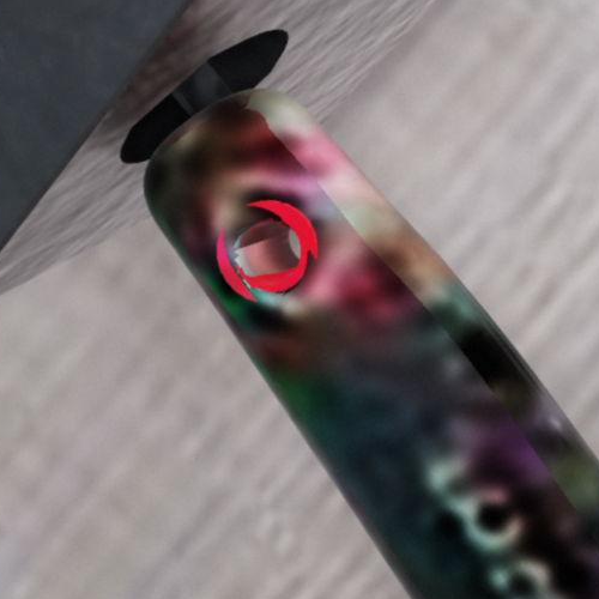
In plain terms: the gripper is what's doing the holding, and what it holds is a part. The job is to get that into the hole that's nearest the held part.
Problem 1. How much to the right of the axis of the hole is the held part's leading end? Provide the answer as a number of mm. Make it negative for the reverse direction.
-4
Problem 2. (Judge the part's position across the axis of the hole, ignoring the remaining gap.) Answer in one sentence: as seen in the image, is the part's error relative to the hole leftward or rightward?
Its error is leftward.
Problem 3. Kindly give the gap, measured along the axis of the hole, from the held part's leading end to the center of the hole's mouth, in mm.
2
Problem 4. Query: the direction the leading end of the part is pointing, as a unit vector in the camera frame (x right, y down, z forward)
[-0.64, -0.77, 0.02]
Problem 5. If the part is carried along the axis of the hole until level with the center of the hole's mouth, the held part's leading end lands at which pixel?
(185, 113)
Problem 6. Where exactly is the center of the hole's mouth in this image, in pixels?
(206, 97)
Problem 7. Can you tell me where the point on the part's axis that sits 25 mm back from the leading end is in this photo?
(309, 261)
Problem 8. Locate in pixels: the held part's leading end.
(193, 123)
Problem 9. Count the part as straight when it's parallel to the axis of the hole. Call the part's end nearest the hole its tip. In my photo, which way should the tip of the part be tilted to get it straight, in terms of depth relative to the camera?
Away from the camera
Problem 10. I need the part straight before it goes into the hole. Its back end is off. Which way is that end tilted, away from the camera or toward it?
Away from the camera.
